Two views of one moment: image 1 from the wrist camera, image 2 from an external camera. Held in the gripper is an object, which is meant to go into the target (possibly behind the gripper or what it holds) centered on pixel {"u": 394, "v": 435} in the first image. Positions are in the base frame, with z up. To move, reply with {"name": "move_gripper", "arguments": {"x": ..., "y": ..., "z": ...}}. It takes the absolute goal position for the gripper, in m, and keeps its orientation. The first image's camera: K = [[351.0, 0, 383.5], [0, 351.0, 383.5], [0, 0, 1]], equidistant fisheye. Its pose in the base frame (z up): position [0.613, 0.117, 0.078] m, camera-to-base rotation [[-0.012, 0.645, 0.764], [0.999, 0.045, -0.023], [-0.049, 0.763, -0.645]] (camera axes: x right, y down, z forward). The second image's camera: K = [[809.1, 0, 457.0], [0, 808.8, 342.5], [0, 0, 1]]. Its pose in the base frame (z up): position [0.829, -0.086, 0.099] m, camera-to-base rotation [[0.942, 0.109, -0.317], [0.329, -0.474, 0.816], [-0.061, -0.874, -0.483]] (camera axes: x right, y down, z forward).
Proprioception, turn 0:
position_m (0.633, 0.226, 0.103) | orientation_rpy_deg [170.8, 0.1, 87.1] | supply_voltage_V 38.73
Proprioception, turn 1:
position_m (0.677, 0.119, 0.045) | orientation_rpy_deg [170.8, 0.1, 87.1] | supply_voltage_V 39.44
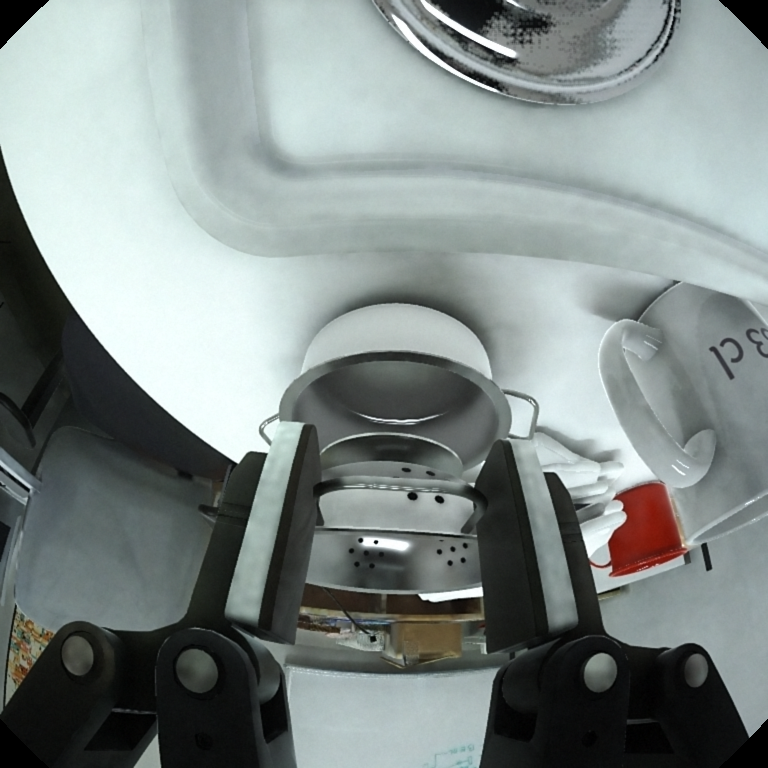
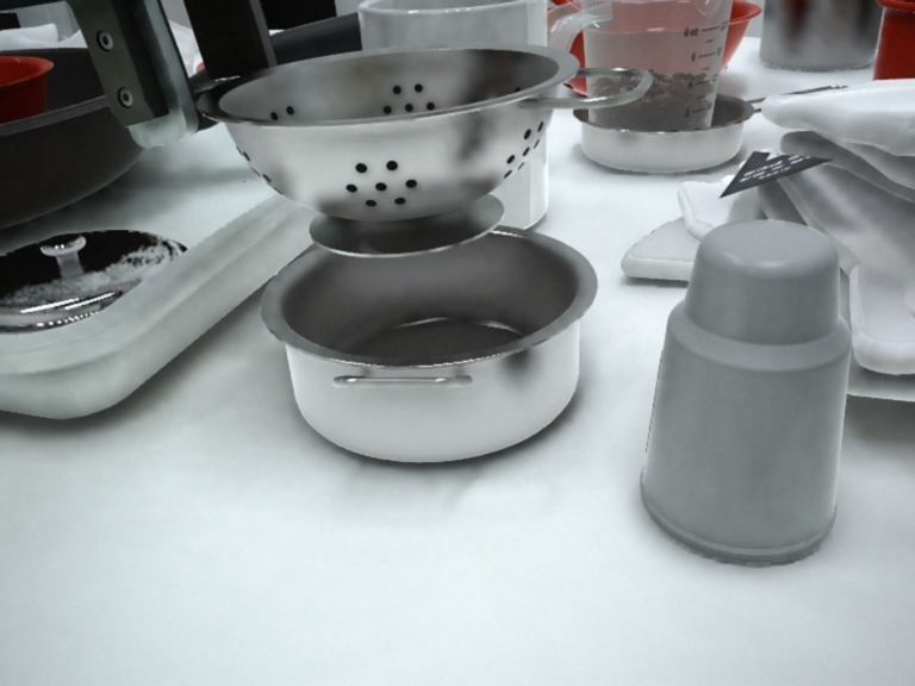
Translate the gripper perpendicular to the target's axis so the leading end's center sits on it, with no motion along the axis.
{"name": "move_gripper", "arguments": {"x": 0.682, "y": 0.120, "z": 0.045}}
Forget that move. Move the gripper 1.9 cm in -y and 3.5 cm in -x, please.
{"name": "move_gripper", "arguments": {"x": 0.642, "y": 0.100, "z": 0.045}}
